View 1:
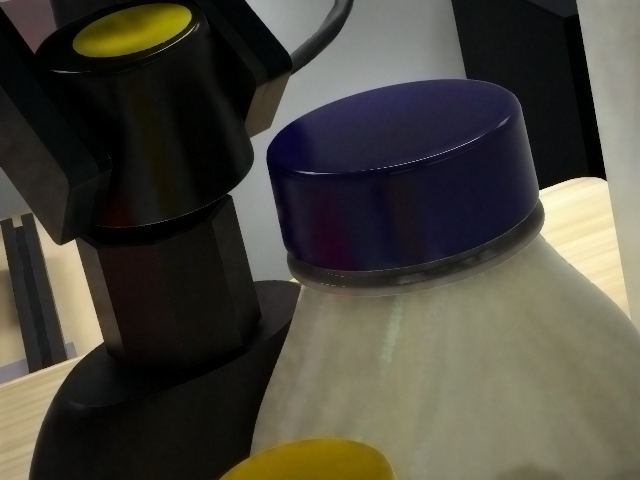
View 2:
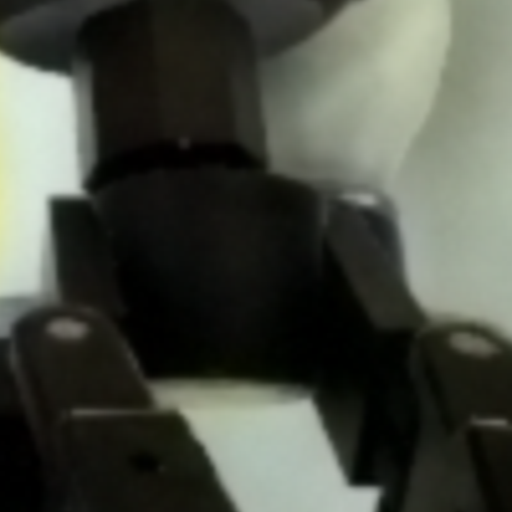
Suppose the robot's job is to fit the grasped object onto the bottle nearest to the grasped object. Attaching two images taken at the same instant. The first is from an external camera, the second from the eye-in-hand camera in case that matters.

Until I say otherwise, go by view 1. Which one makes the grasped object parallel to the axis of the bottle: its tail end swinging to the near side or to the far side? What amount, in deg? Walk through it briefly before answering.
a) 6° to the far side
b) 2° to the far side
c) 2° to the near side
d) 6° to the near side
Leading end at x=160, y=178
20 mm back along its center line: x=128, y=69
If it were straight, that would be at x=130, y=64
The difference has a component of 3.6 px to the near side
At about 1.74 px/mm, that's 3.6 / 1.74 = 2.1 mm
Its tail end leans asin(2.1 / 20) = 6° that way, so its leading end points to the far side
=> a
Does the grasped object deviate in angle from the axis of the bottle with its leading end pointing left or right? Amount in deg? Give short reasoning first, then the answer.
Leading end at x=160, y=178
20 mm back along its center line: x=128, y=69
If it were straight, that would be at x=130, y=64
The difference has a component of 3.5 px left
At about 6.27 px/mm, that's 3.5 / 6.27 = 0.6 mm
Its tail end leans asin(0.6 / 20) = 2° that way, so its leading end points right
=> 2° right
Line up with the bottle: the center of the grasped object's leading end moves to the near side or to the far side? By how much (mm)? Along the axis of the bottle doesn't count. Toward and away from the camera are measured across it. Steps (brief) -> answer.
View 1: leading end at x=160, y=178, bottle at x=152, y=214
View 2: leading end at x=205, y=204, bottle at x=173, y=177
Let g be the gap along the axis, d the offset away from view 1's camera, and s the offset to the right in view 1
s ≈ 2.7 mm
In view 1 it looks 5.5 mm out along the axis: 0.94 g + 0.35 d = 5.5
In view 2 it looks 4.1 mm out along the axis: 0.93 g - 0.3 d + 0.23 s = 4.1
Solving: g = 4.7 mm, d = 3.0 mm
=> 3.0 mm to the near side
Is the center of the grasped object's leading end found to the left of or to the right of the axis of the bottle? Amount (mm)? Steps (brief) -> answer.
Leading end at x=160, y=178, bottle at x=152, y=214
Gap along the axis ≈ 4.7 mm
Pushed straight on, it lands at x=167, y=204
Its miss has a component of 16.3 px right
Scale that way ≈ 6.11 px/mm
Offset = 16.3 / 6.11 = 2.7 mm
=> 2.7 mm right
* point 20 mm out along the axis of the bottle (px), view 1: x=122, y=101
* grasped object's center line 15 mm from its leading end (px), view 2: x=207, y=311
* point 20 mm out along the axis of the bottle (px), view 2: x=187, y=315
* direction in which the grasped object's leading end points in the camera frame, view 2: [0.04, -0.96, 0.29]
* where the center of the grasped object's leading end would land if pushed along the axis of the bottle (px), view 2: x=202, y=172
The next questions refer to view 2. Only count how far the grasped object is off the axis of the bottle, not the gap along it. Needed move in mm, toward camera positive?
-0.8 mm
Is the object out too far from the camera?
No
